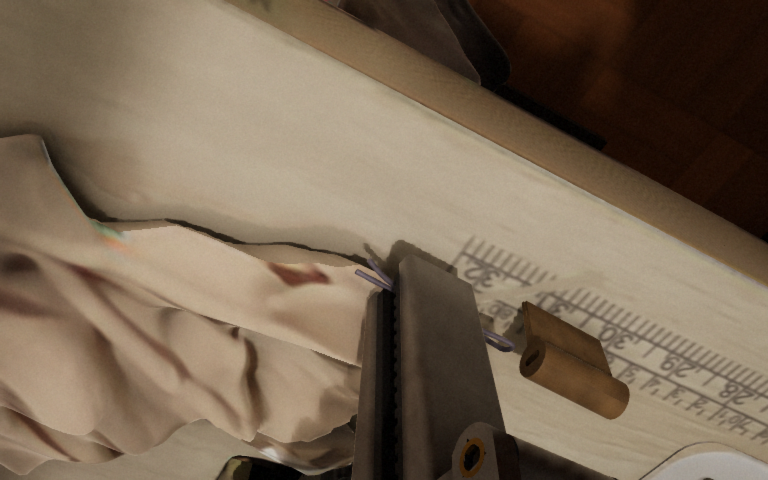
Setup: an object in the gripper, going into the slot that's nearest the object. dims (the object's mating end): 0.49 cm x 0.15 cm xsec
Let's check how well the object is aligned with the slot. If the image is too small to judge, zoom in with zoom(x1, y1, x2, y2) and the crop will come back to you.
zoom(460, 300, 560, 400)
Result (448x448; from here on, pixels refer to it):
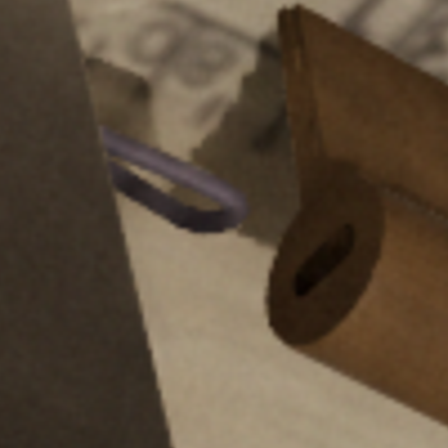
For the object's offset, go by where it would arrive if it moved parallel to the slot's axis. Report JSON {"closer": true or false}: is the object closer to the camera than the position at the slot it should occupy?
{"closer": false}
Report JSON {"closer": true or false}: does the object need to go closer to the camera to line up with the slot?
{"closer": true}
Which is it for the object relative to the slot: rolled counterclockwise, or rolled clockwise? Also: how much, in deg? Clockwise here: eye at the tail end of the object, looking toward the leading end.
8° clockwise
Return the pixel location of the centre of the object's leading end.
(240, 222)
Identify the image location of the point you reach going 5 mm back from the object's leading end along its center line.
(175, 189)
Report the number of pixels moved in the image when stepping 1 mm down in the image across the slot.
16.0
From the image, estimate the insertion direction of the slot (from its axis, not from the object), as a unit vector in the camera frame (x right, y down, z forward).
[0.85, 0.45, 0.25]
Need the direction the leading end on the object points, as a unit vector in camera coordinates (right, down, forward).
[0.85, 0.46, 0.24]
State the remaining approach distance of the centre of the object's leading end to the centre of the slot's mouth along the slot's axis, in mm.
5 mm
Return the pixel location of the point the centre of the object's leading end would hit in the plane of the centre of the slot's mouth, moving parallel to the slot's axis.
(308, 257)
